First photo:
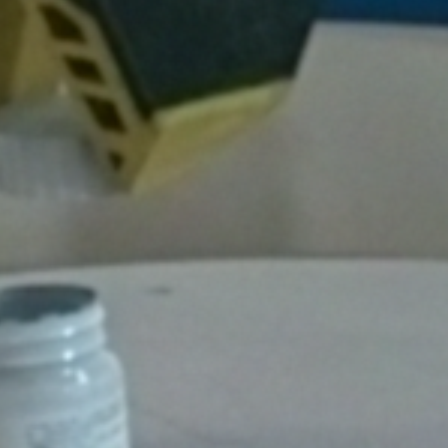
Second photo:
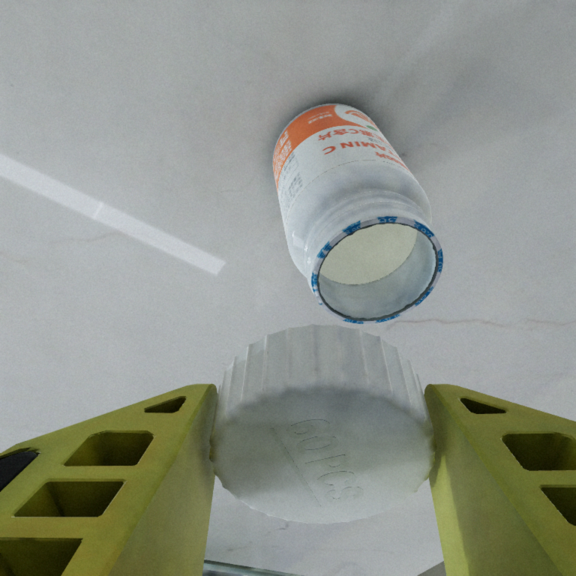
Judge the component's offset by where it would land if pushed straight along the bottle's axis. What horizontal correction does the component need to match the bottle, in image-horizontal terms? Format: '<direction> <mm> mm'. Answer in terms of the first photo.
left 15.7 mm
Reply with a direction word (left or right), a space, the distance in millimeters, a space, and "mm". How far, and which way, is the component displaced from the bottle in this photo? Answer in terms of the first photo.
right 15.7 mm
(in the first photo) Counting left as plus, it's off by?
-15.7 mm
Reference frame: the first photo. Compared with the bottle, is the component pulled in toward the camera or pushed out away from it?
Pulled in
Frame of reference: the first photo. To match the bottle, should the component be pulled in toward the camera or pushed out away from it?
Pushed out
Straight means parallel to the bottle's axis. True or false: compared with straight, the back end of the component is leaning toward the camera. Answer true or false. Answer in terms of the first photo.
true
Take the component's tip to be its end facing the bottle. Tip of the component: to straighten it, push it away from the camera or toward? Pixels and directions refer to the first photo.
Toward
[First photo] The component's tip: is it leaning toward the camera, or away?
away
